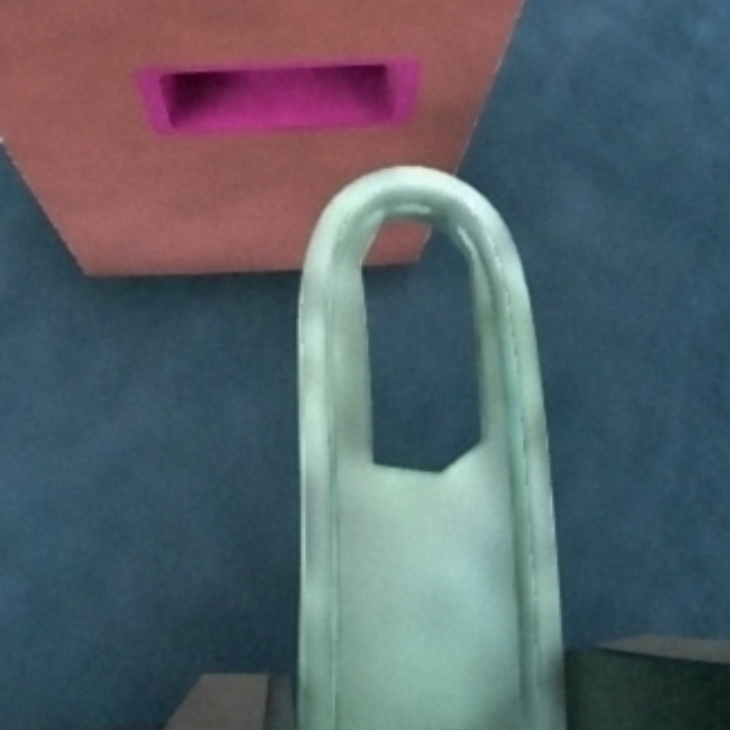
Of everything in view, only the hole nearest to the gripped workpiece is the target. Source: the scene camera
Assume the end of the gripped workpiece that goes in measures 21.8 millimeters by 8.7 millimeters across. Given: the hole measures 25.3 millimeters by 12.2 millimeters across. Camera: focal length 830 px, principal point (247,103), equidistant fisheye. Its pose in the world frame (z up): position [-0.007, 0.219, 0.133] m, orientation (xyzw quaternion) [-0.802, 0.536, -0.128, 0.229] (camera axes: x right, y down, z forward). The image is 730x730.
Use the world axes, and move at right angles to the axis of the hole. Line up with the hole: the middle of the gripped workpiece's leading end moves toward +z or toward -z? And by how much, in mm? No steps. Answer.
2 mm -z
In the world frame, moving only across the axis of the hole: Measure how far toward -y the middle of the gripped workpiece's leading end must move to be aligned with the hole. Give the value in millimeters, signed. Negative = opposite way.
-10
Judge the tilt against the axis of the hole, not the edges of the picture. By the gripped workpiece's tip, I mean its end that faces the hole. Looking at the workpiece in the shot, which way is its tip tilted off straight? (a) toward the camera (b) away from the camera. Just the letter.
b
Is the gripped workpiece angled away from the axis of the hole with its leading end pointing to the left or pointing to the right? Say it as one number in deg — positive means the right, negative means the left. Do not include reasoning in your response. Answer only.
1
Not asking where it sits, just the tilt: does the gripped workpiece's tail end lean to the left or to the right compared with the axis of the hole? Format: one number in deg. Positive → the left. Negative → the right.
1
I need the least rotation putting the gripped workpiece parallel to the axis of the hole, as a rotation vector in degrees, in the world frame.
[1, -2, 1]
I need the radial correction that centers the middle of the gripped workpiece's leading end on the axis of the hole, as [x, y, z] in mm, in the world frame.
[-4.8, 10.3, -1.9]
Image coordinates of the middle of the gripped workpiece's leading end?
(400,180)
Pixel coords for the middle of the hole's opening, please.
(281,99)
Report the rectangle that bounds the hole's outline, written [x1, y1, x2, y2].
[157, 63, 404, 131]
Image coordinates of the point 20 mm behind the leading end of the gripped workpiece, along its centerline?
(418,377)
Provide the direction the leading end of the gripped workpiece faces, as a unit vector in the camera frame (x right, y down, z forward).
[0.00, -0.85, 0.53]
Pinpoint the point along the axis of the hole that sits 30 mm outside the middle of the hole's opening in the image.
(296,378)
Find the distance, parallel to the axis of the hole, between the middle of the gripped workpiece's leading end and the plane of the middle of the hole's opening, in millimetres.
11 mm
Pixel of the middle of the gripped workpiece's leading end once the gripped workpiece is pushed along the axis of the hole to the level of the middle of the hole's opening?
(388,85)
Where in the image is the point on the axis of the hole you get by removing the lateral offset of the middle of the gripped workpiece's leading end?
(286,194)
